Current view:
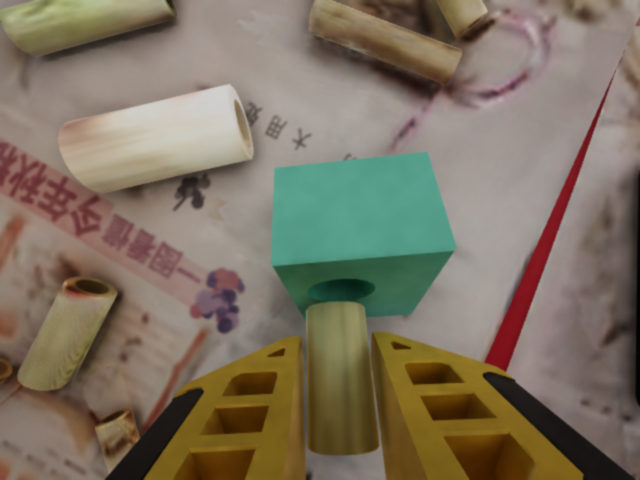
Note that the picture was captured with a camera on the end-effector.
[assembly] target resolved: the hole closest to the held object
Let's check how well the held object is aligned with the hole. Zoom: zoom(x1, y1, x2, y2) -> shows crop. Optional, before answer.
zoom(200, 220, 460, 480)
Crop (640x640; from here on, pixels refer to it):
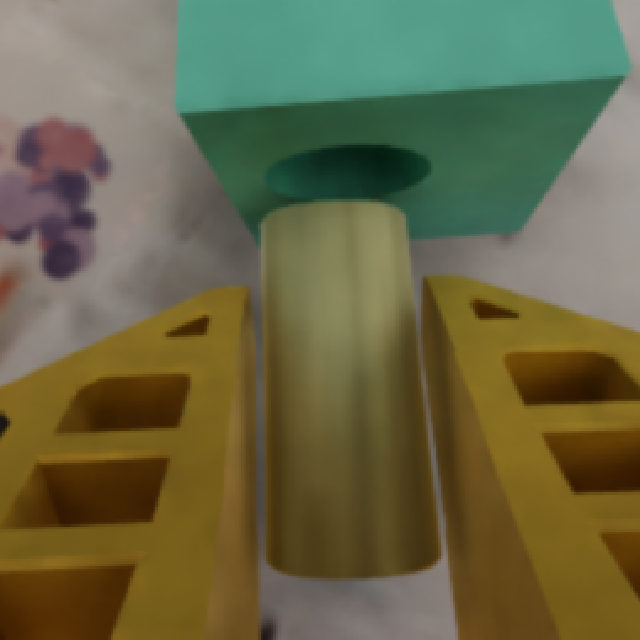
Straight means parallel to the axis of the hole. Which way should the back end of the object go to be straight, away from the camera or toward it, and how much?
Toward the camera, 2 degrees.
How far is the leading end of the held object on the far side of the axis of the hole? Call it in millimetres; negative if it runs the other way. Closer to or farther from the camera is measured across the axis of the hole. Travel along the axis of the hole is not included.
+11
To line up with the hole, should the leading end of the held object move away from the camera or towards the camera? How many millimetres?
Towards, 11 mm
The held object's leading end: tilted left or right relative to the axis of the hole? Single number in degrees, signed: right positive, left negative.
+1
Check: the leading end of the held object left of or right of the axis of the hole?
Left
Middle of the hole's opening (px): [347, 175]
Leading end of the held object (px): [332, 217]
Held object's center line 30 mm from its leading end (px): [349, 482]
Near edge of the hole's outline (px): [345, 145]
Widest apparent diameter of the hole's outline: 169 px
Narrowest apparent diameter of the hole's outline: 55 px
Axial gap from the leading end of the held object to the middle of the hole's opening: 2 mm
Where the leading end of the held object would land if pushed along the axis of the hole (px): [331, 203]
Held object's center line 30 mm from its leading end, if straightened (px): [352, 483]
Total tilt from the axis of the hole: 2°
